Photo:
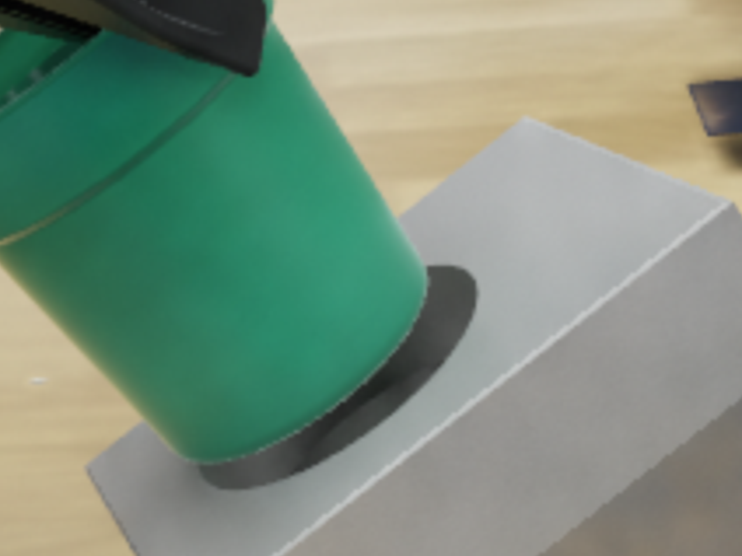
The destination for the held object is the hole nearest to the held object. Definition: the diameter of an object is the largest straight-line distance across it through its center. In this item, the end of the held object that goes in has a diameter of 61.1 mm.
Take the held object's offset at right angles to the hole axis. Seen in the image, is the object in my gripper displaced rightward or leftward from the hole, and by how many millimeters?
Leftward, 3.3 mm
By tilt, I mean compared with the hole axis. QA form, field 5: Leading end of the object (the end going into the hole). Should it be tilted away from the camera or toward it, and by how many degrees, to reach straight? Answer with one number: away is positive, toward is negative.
1.7°
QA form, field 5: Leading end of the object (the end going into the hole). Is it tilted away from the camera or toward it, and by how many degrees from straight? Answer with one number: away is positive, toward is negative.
-1.7°
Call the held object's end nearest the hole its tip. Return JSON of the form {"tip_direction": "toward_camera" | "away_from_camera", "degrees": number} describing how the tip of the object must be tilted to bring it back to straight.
{"tip_direction": "away_from_camera", "degrees": 1.7}
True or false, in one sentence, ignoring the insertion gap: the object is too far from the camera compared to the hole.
True, it is too far from the camera.
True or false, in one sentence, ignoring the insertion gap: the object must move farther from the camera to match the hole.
False, it must not move farther from the camera.
